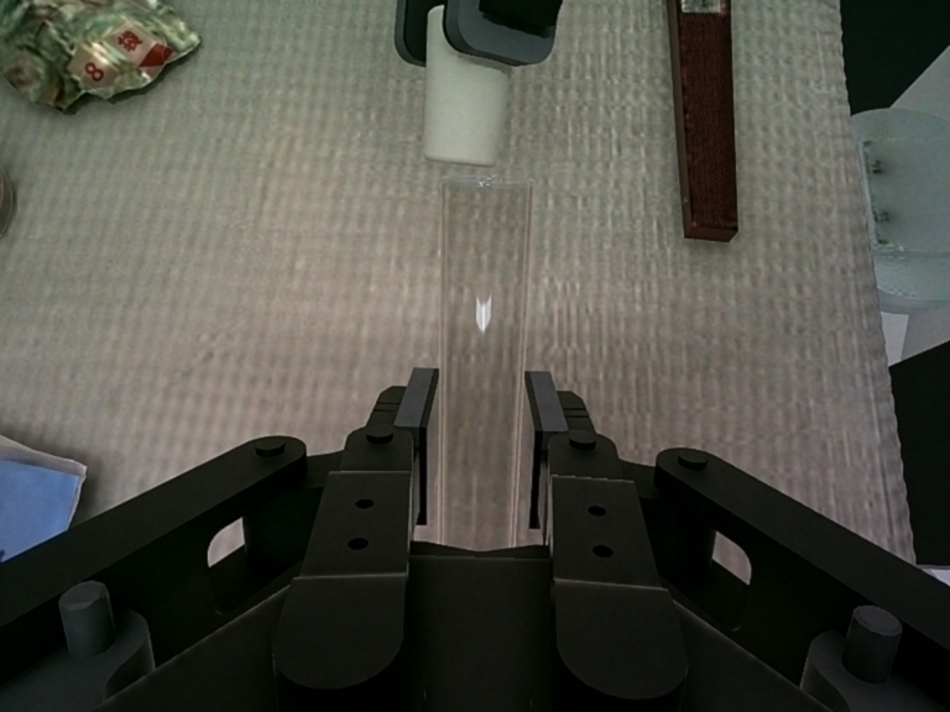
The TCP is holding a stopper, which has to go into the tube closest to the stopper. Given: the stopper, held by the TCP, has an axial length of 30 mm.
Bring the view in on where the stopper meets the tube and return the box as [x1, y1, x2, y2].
[340, 0, 600, 260]
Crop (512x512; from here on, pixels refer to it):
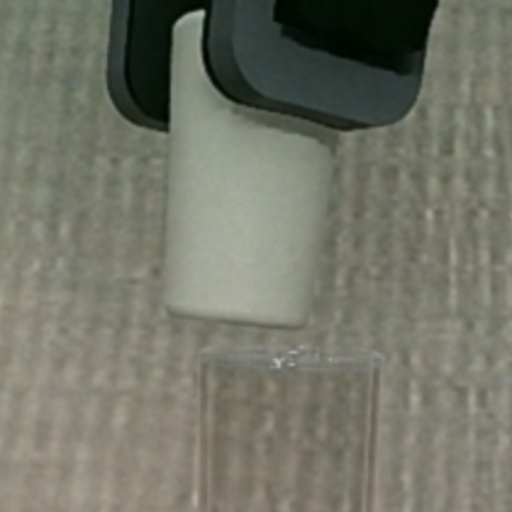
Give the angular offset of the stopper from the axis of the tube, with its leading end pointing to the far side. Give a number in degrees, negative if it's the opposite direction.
-4
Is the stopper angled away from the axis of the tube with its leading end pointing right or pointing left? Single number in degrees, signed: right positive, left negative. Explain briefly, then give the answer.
Leading end at x=235, y=324
20 mm back along its center line: x=254, y=132
If it were straight, that would be at x=238, y=130
The difference has a component of 15.0 px right
At about 9.27 px/mm, that's 15.0 / 9.27 = 1.6 mm
Its back end leans asin(1.6 / 20) = 5° that way, so its leading end points left
Answer: -5
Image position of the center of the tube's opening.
x=291, y=351
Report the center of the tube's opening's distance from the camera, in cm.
14.3 cm
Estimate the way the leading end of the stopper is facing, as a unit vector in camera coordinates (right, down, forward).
[-0.11, 0.96, 0.26]
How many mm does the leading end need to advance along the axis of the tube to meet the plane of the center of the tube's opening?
2.3 mm
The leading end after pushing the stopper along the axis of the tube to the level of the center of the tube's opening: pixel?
x=235, y=345
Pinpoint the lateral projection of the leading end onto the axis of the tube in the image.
x=291, y=328
